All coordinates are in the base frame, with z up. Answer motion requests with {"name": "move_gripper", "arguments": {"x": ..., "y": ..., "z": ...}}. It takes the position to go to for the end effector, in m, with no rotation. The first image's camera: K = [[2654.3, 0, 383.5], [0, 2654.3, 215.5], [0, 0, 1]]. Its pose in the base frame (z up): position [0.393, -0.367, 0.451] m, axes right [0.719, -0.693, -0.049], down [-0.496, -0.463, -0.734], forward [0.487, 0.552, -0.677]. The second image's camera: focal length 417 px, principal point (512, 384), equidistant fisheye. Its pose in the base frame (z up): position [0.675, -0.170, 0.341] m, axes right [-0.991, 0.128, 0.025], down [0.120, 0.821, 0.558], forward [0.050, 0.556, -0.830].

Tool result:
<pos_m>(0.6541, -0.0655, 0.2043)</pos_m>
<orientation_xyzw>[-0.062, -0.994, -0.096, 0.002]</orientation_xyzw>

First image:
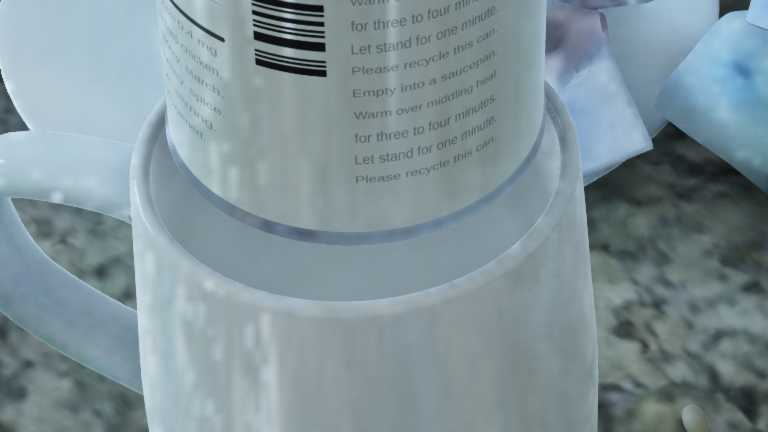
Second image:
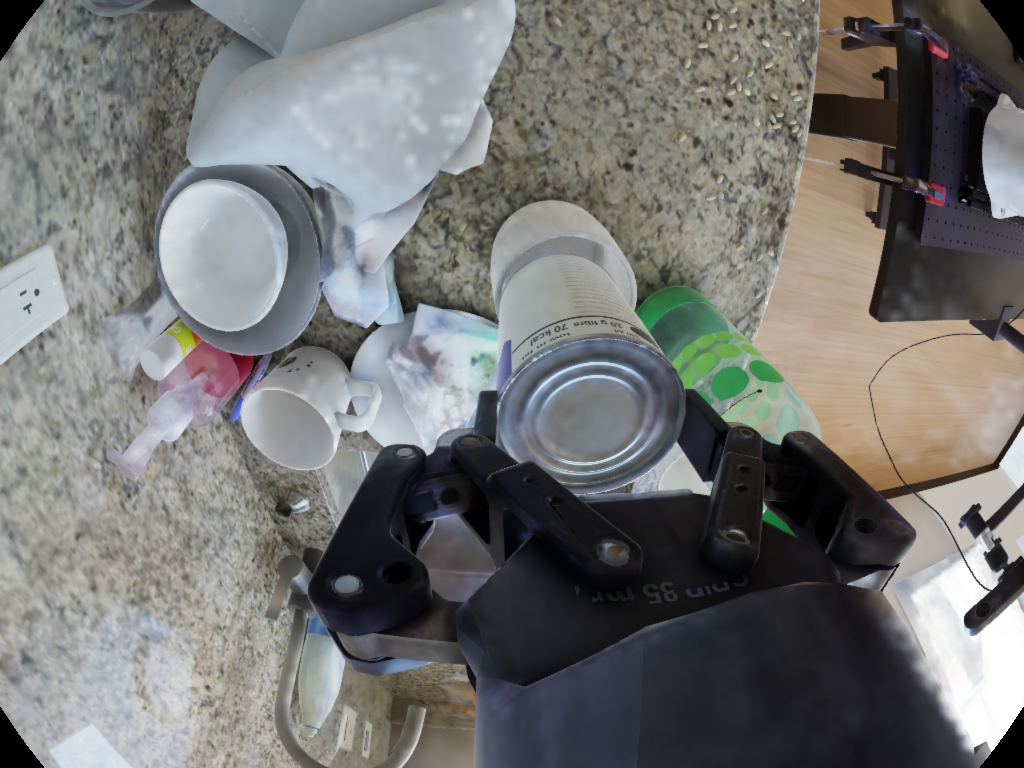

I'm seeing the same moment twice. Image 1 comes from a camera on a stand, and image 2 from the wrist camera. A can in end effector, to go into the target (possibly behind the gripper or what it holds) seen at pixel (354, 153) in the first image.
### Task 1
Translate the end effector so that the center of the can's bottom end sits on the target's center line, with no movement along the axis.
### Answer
{"name": "move_gripper", "arguments": {"x": 0.6487, "y": -0.0704, "z": 0.2043}}
